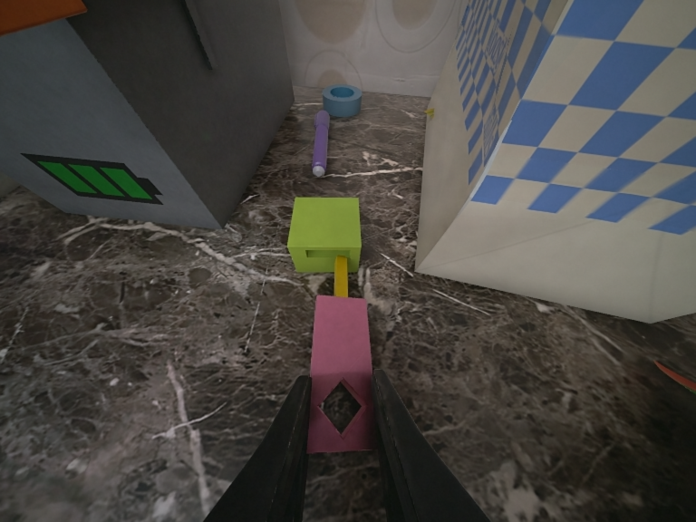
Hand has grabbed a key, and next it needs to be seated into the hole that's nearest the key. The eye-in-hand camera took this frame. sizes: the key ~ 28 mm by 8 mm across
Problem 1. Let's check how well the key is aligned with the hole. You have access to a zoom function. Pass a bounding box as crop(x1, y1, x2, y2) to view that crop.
crop(230, 220, 480, 470)
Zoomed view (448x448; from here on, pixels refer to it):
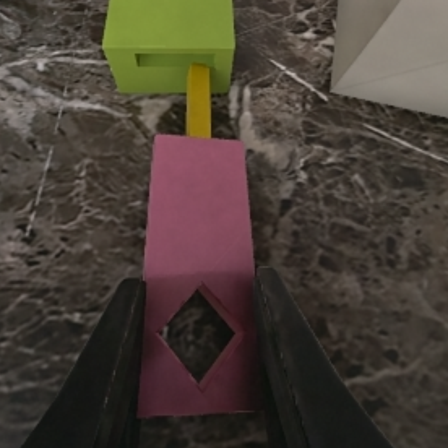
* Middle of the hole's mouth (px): [175, 60]
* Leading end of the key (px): [198, 66]
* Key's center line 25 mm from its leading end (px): [198, 126]
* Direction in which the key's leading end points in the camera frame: [-0.02, -0.80, 0.61]
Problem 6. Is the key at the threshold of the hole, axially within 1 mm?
Yes
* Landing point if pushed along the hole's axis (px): [198, 64]
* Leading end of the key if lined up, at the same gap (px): [175, 62]
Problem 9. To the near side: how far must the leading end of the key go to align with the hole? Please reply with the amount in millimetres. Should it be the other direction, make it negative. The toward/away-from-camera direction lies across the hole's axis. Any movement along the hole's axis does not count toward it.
2.3
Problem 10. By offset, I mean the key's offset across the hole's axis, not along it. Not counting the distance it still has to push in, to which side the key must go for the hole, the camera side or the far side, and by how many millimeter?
To the camera side, 2.3 mm.
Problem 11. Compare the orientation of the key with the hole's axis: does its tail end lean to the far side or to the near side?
Near side
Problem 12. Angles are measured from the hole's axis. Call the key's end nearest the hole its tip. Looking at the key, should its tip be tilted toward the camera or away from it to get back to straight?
toward
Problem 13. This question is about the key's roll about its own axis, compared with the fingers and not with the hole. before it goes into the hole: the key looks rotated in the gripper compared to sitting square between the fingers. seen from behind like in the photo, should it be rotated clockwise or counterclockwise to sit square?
counterclockwise
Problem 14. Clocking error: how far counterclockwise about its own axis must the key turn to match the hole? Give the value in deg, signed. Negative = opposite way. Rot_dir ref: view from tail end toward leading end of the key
11
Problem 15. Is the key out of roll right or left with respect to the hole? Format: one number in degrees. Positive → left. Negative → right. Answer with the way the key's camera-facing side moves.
-11
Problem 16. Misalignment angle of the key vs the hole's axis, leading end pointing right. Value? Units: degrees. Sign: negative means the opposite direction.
0
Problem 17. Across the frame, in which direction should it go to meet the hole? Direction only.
left
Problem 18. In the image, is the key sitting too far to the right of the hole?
Yes
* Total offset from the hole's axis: 8.5 mm
